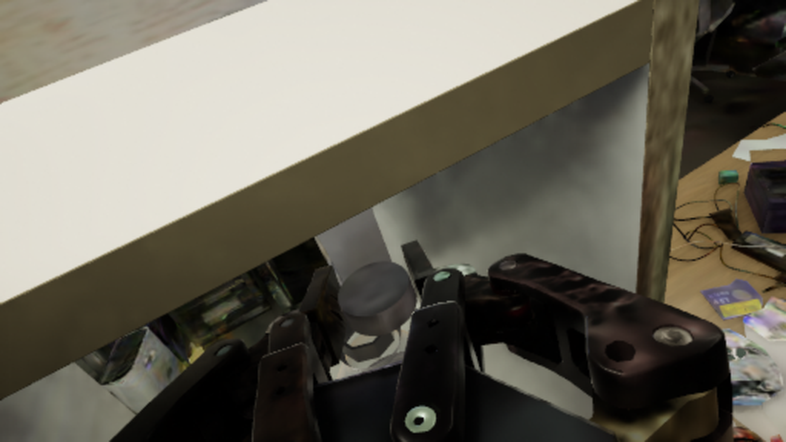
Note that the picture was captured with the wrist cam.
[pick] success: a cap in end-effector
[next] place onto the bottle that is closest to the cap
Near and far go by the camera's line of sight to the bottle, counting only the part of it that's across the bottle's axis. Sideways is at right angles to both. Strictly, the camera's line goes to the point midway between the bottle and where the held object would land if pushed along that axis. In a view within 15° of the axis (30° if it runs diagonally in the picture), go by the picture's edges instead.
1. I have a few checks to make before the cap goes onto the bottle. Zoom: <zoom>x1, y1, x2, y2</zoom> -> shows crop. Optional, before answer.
<zoom>260, 180, 460, 380</zoom>
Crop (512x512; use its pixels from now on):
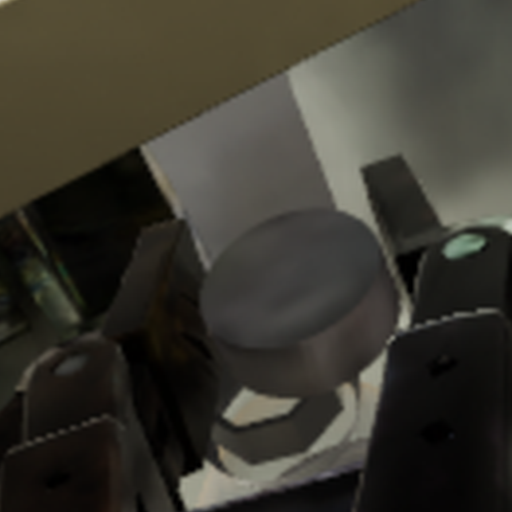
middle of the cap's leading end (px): [311, 323]
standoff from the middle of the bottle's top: 6.1 mm
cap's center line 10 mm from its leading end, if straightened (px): [291, 277]
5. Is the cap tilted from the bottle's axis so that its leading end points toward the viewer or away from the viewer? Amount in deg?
0.3 deg toward
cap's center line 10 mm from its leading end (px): [290, 277]
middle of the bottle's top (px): [261, 372]
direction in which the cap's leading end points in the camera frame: [0.29, 0.78, 0.56]
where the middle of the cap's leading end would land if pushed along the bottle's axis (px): [323, 350]
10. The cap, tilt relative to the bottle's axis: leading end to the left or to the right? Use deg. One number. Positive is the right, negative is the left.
0.6
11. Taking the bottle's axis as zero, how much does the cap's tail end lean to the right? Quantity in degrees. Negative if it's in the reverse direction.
-0.6
